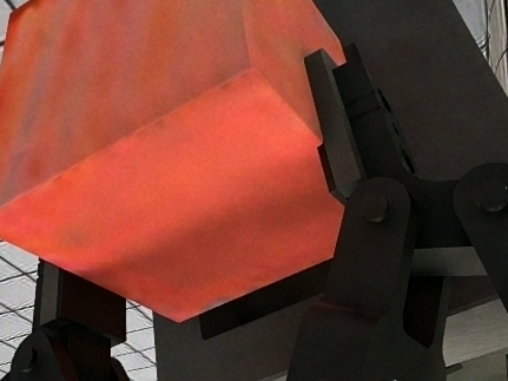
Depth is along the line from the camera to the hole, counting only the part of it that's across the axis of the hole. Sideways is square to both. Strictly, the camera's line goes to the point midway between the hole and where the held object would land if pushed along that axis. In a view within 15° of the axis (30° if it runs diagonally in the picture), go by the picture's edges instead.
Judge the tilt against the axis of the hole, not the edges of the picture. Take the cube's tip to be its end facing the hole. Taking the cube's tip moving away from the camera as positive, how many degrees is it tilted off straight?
-2°
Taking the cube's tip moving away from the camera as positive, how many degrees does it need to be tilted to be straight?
2°
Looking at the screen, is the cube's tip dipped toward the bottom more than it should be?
Yes
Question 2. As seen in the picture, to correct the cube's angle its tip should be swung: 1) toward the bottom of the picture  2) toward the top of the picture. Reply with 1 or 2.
2
